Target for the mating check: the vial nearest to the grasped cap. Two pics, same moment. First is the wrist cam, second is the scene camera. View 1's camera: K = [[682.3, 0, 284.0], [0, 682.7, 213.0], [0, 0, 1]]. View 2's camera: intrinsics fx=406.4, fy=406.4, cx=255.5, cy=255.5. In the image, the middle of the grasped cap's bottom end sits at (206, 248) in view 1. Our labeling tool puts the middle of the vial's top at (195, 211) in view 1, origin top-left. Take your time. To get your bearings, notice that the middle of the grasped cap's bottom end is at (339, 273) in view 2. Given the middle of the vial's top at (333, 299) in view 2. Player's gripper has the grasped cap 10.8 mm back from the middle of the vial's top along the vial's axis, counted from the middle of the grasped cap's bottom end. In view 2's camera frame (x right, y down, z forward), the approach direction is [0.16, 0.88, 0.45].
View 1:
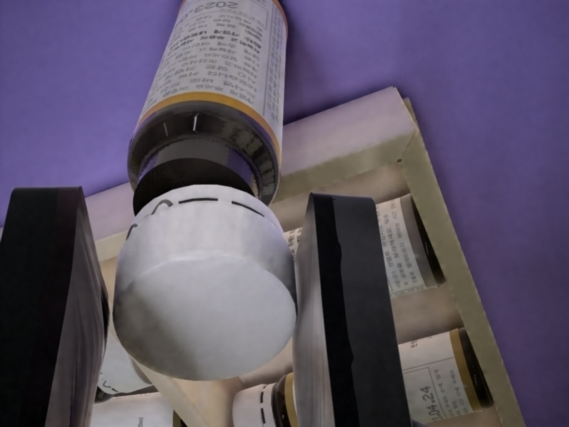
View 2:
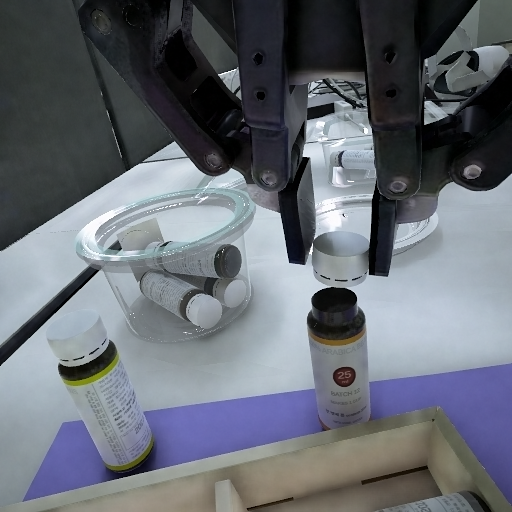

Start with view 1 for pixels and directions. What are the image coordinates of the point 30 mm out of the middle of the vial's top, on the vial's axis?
(161, 373)

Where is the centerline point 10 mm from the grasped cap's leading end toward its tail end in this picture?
(206, 302)

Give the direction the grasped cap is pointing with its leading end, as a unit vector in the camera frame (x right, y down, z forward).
[-0.09, -0.61, 0.79]

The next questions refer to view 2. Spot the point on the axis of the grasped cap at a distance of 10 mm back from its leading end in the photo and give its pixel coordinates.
(340, 250)

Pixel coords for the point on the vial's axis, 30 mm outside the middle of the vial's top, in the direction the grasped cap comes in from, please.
(327, 231)

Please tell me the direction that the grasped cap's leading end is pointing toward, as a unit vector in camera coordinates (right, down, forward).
[0.06, 0.87, 0.49]

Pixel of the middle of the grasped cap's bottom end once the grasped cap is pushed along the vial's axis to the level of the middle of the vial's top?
(341, 296)

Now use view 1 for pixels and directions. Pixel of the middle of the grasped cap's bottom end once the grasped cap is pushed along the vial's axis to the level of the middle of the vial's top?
(214, 199)

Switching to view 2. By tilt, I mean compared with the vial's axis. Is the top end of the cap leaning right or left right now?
Right

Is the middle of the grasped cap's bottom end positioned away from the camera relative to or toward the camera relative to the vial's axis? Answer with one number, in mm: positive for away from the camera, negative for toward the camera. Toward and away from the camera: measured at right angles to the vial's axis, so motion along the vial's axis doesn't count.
2

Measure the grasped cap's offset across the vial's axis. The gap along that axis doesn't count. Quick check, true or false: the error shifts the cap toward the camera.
False

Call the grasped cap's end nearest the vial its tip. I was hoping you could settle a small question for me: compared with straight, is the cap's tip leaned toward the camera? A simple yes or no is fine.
No

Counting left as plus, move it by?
3 mm

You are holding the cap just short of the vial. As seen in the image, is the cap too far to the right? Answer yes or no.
Yes
